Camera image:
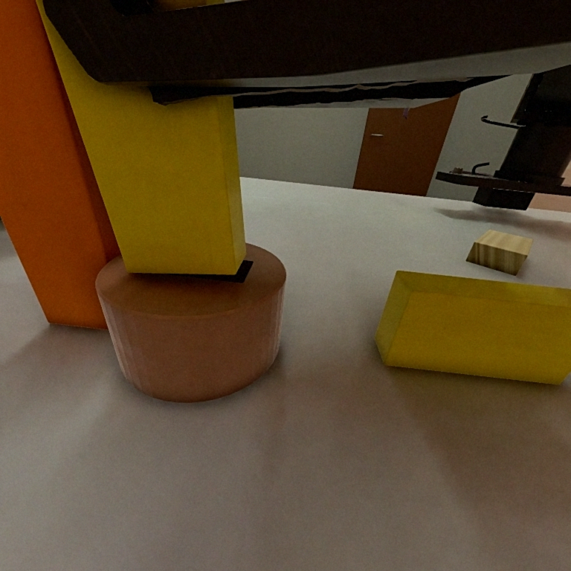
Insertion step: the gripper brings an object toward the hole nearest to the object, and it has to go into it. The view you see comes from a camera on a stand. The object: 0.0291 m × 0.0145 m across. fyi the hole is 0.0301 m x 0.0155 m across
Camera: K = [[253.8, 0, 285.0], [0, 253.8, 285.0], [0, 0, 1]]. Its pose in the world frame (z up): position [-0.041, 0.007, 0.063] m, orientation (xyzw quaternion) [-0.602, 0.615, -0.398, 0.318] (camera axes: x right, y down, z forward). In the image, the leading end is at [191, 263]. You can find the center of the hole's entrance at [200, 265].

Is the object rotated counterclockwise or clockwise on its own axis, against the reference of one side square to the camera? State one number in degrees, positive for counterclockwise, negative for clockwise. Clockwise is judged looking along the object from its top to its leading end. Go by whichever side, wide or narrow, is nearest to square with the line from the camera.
-25

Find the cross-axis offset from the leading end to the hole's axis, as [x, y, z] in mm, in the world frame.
[4.4, -1.3, 0.0]

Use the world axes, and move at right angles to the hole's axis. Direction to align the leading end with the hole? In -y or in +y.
-y

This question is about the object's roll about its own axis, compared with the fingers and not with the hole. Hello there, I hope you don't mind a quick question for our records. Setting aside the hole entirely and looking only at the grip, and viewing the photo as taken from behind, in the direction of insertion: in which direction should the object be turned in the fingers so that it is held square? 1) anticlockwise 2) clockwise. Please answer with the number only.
1

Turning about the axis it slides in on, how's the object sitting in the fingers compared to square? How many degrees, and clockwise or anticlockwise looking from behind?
6 degrees clockwise

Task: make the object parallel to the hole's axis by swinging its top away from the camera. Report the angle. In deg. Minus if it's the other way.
-2

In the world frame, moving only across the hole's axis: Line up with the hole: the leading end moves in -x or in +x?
+x

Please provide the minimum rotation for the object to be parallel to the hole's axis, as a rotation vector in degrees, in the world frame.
[5, -1, 0]

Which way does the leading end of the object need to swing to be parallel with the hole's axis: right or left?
left

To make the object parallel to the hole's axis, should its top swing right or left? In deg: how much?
5 degrees right

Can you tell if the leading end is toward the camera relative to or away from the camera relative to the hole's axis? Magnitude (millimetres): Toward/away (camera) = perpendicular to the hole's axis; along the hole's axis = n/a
3.9 mm toward

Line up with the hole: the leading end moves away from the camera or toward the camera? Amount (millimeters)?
3.9 mm away

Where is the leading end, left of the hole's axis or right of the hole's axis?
left
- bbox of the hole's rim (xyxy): [137, 251, 253, 283]
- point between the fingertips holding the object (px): [116, 64]
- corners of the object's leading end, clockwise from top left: [126, 273], [154, 253], [246, 254], [236, 275]
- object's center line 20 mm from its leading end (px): [176, 188]
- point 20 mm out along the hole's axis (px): [194, 197]
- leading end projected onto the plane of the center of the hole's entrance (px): [192, 271]
